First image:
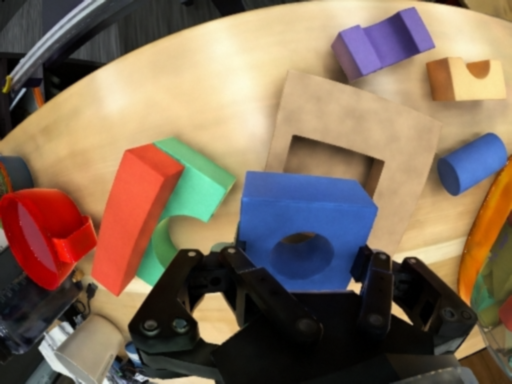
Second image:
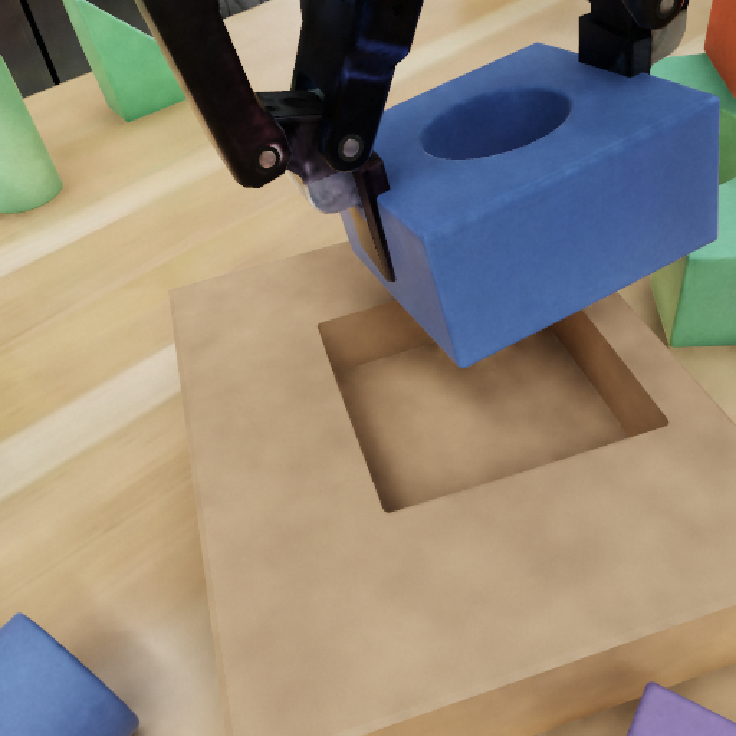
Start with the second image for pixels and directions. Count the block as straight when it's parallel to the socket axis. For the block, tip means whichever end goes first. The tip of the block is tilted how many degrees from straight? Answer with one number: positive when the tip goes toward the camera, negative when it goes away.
+4°

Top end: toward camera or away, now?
away

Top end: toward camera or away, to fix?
toward

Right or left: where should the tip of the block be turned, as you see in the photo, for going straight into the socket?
left

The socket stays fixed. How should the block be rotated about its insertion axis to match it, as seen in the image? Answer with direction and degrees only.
clockwise 8 degrees

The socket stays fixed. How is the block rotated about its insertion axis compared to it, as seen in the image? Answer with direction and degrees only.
counterclockwise 8 degrees

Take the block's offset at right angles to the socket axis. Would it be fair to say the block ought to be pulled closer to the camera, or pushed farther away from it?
pulled

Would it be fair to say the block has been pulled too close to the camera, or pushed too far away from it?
pushed

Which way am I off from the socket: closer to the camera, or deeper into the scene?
Deeper into the scene.

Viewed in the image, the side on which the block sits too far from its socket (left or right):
Right

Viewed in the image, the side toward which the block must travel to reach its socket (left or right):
Left

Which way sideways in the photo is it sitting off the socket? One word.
right
